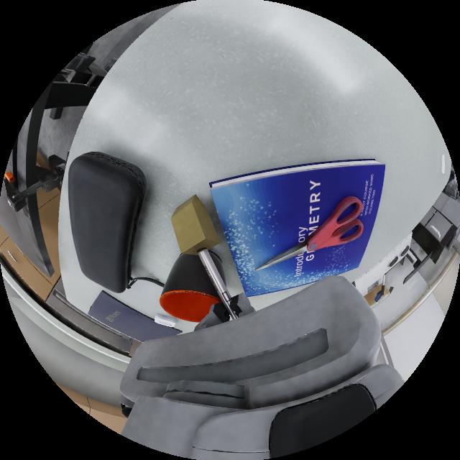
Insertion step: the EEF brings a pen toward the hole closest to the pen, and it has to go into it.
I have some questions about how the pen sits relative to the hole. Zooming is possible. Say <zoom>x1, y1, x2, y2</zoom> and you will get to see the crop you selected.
<zoom>140, 200, 240, 300</zoom>
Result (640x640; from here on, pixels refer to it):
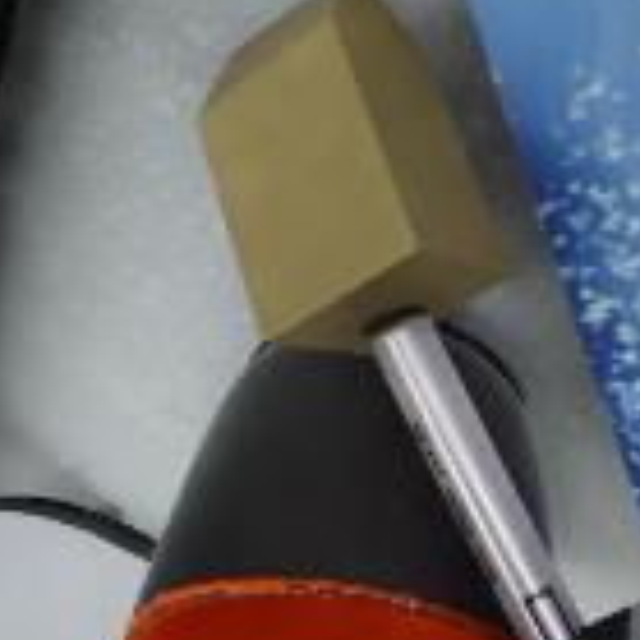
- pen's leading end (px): (398, 327)
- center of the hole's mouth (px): (393, 321)
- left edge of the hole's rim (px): (360, 334)
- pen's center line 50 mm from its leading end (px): (534, 597)
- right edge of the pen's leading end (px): (427, 313)
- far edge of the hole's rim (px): (397, 331)
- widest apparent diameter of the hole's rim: 71 px
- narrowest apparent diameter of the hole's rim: 22 px
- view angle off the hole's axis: 72 deg
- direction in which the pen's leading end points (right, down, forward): [-0.45, -0.87, 0.18]
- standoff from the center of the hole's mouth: 2.8 mm
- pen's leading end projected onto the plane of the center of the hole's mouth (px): (392, 312)
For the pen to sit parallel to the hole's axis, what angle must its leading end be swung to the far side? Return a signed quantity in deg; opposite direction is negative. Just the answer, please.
+10
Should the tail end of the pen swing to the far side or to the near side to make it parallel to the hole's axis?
near side
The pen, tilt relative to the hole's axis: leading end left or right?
left
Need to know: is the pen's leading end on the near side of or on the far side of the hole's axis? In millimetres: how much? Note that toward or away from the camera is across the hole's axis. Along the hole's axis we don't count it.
Hard to tell from this view: probably between 9.0 mm to the near side and 2.0 mm to the far side. I'd look again from closer, or from another side.
